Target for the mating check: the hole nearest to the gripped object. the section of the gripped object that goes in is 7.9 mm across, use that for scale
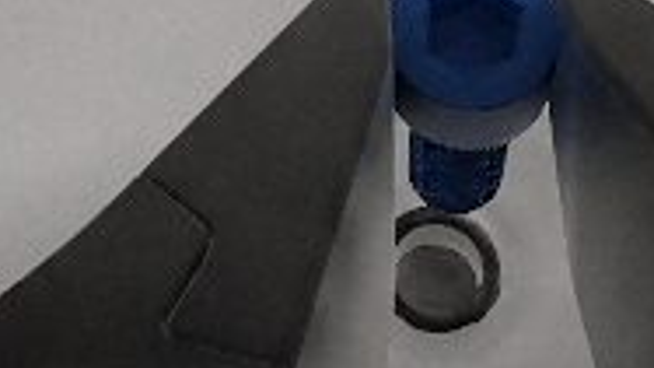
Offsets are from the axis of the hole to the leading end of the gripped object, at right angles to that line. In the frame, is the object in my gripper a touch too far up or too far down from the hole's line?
up

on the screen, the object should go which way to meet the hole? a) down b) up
a

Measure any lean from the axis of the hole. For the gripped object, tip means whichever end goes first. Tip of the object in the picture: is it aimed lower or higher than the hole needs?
lower

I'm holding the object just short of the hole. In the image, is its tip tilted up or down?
Down
